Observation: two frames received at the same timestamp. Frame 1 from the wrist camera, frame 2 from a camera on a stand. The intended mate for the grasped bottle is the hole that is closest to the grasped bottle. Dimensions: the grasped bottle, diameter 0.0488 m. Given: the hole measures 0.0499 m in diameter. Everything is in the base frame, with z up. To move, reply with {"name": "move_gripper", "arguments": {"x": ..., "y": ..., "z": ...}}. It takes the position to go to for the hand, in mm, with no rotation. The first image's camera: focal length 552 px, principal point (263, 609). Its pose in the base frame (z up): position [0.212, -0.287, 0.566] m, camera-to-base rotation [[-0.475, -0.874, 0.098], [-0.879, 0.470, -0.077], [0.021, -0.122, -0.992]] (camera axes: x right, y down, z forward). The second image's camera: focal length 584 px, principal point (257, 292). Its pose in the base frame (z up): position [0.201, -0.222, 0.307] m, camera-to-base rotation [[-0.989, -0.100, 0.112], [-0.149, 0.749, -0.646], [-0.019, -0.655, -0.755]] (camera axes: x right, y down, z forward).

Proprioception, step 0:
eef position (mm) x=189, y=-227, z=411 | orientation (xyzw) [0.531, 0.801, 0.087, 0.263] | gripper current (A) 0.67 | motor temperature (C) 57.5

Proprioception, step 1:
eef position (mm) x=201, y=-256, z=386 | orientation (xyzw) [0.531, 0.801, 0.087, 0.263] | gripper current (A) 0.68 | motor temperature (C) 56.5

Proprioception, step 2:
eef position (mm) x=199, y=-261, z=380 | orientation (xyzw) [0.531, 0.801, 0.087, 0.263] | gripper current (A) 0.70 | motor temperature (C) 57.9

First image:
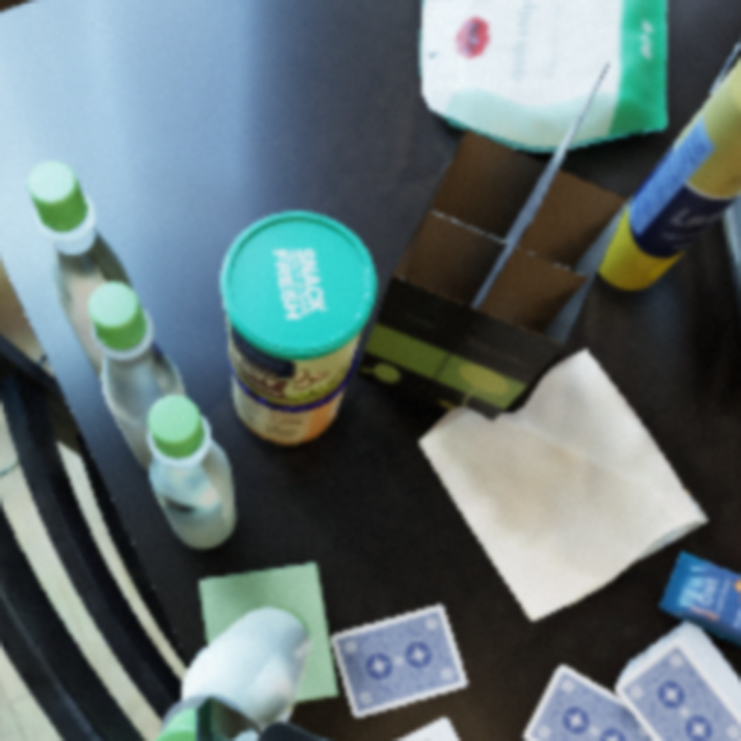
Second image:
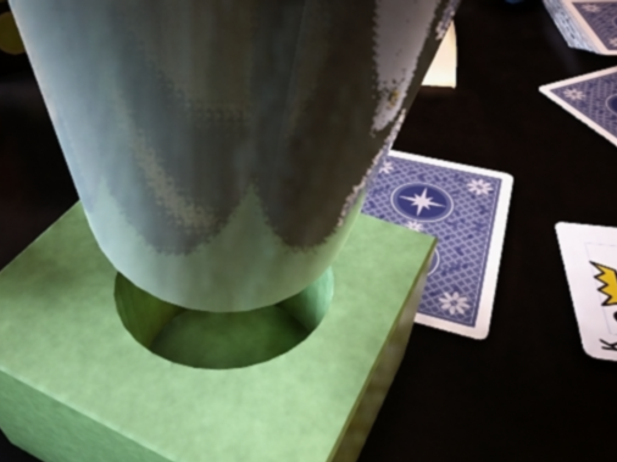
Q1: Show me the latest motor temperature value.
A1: 57.9 C
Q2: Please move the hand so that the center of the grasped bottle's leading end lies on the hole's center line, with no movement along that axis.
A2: {"name": "move_gripper", "arguments": {"x": 202, "y": -267, "z": 380}}
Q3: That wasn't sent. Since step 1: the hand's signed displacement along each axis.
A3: x=-2, y=-5, z=-6
